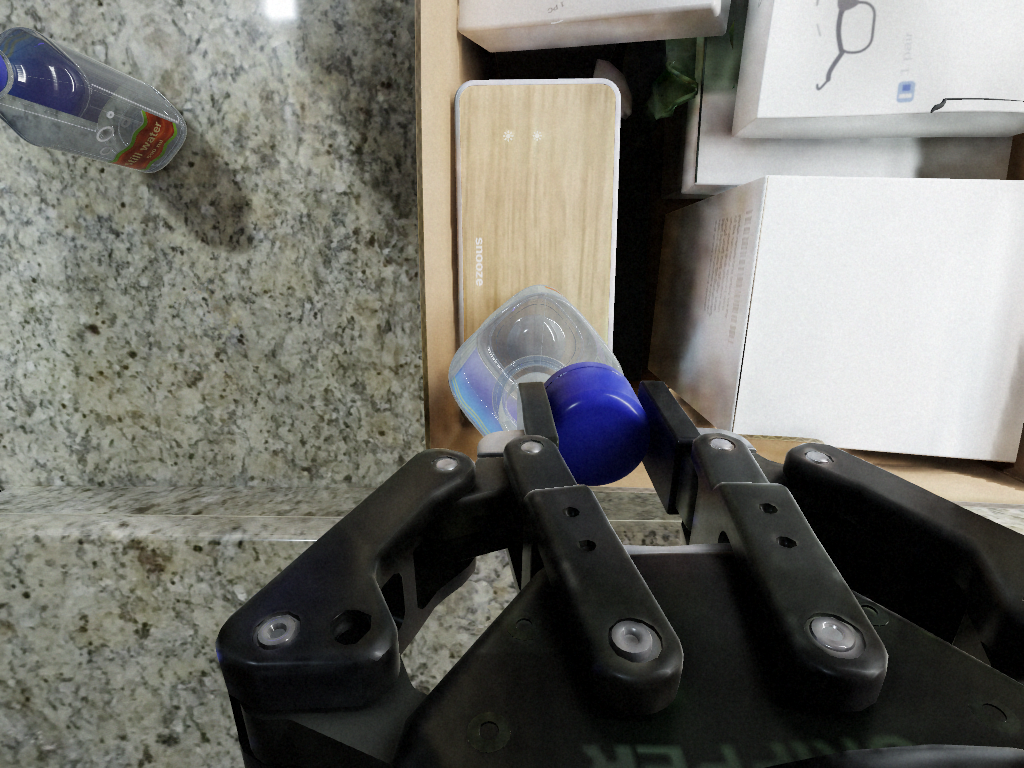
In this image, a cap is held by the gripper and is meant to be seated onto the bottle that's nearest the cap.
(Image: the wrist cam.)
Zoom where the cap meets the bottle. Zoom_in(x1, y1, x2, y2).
zoom_in(420, 300, 680, 560)
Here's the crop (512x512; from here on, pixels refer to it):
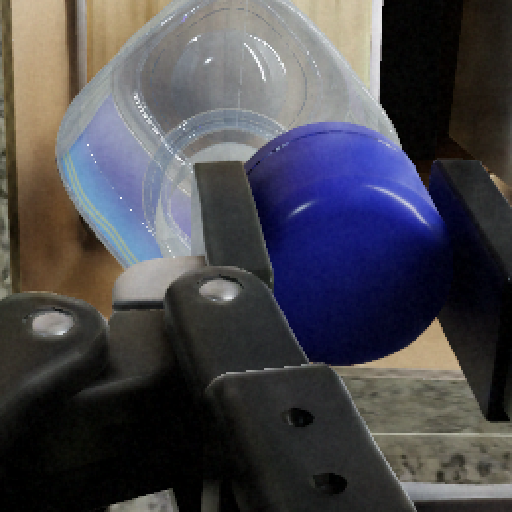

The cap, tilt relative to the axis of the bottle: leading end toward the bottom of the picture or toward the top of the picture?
up

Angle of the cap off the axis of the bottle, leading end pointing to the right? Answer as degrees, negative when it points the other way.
-5

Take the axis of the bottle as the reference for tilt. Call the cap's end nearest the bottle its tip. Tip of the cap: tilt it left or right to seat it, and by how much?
Right by 5°

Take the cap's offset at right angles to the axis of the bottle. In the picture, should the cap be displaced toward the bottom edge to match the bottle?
Yes

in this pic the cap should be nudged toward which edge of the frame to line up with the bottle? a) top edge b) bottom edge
b

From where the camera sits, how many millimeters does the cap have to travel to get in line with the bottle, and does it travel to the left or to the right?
14.5 mm, to the left

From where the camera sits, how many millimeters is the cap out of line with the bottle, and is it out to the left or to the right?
14.5 mm, to the right

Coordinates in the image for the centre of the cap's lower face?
[324, 212]

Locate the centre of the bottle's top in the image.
[230, 224]

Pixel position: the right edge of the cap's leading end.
[422, 209]

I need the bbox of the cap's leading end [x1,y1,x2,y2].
[226, 120, 422, 297]

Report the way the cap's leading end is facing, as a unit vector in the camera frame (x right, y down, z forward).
[-0.05, -0.41, 0.91]

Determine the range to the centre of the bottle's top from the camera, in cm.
19.0 cm

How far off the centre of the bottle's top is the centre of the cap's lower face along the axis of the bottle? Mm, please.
Unclear when looking along the axis: about 0 to 15 mm. A look from the side would settle it.

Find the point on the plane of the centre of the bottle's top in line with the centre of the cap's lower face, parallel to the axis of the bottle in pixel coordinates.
[318, 194]
